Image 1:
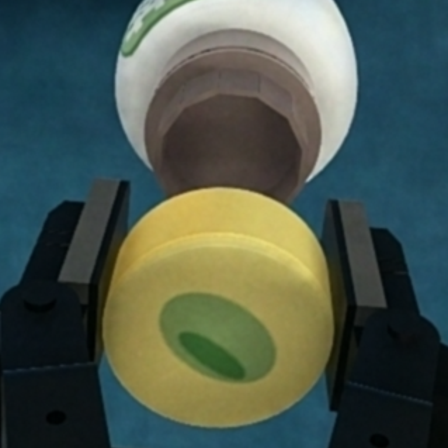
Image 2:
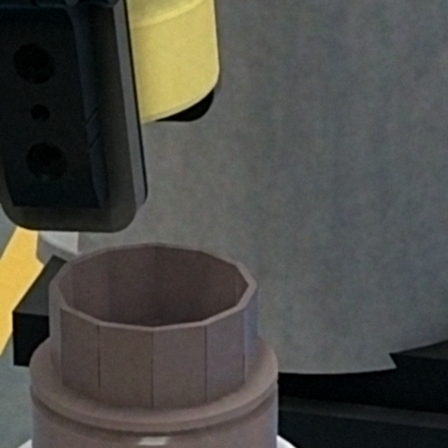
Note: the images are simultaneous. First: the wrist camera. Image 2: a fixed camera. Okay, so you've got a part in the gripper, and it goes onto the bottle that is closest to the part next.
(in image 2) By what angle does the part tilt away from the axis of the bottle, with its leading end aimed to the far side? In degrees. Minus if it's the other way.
-1
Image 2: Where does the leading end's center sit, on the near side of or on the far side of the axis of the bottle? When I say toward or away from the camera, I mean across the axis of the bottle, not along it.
Far side
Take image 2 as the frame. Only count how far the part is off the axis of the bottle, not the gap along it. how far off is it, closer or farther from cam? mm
farther, 2 mm
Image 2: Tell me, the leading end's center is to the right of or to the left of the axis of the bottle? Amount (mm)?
9 mm left
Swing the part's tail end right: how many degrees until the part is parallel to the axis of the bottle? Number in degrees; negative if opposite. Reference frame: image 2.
4
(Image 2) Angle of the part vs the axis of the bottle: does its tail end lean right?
No
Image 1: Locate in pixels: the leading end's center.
(222,278)
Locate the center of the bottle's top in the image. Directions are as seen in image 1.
(230,161)
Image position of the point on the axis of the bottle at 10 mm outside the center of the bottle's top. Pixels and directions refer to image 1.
(229,179)
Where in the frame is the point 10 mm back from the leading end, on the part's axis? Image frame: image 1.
(220,310)
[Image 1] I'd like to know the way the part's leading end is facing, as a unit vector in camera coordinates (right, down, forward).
[-0.03, -0.36, 0.93]
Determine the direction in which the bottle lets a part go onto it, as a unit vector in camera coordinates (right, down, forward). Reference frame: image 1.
[-0.03, -0.28, 0.96]
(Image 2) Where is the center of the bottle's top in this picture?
(153,285)
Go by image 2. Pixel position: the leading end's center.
(95,87)
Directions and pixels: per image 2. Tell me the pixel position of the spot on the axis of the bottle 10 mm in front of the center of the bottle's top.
(153,230)
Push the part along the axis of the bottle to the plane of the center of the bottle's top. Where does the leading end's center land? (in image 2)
(99,279)
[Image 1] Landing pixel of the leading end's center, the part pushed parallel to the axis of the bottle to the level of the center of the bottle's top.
(228,199)
